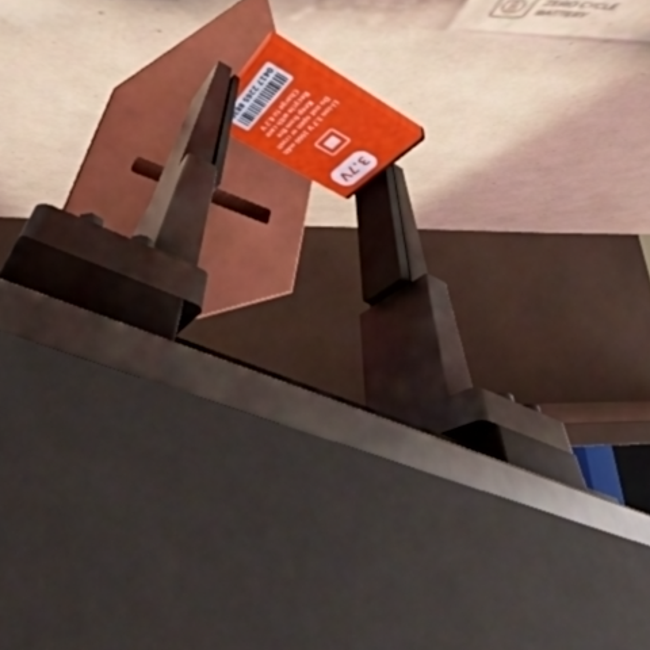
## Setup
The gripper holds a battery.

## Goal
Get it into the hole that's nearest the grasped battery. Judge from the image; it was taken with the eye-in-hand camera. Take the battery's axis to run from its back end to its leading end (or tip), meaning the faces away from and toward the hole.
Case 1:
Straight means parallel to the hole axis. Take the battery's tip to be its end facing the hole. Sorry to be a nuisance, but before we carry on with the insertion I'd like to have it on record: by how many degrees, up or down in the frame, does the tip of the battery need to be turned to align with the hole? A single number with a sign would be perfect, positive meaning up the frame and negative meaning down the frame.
+15°

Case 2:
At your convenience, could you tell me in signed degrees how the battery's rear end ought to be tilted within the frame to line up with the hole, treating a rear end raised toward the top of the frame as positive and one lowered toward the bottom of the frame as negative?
-15°

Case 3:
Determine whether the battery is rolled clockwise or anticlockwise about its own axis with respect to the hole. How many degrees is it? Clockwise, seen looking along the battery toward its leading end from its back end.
Clockwise, 4°

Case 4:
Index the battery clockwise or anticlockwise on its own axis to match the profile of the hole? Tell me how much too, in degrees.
Anticlockwise, 4°

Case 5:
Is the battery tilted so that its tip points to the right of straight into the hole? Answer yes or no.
no

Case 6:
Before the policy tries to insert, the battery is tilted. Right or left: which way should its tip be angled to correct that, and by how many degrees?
Right, 7 degrees

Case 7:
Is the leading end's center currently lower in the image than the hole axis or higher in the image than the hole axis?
Higher

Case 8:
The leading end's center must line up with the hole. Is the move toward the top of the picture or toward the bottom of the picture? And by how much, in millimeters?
Down, 2.2 mm

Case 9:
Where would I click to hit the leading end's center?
(281, 158)

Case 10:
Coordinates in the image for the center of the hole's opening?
(204, 191)

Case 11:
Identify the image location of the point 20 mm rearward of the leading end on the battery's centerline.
(321, 118)

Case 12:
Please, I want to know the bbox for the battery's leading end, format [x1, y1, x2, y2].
[205, 111, 348, 201]

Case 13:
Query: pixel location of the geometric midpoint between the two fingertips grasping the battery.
(301, 137)

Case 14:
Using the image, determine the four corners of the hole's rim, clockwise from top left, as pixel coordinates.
(135, 155), (271, 209), (268, 225), (129, 171)

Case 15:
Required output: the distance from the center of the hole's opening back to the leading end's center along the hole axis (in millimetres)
33.6 mm

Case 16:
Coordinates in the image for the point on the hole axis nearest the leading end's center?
(244, 157)

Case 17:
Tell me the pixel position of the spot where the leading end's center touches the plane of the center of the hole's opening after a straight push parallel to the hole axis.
(237, 190)

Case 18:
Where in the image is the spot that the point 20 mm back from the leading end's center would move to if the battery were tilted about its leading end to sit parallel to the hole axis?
(316, 132)
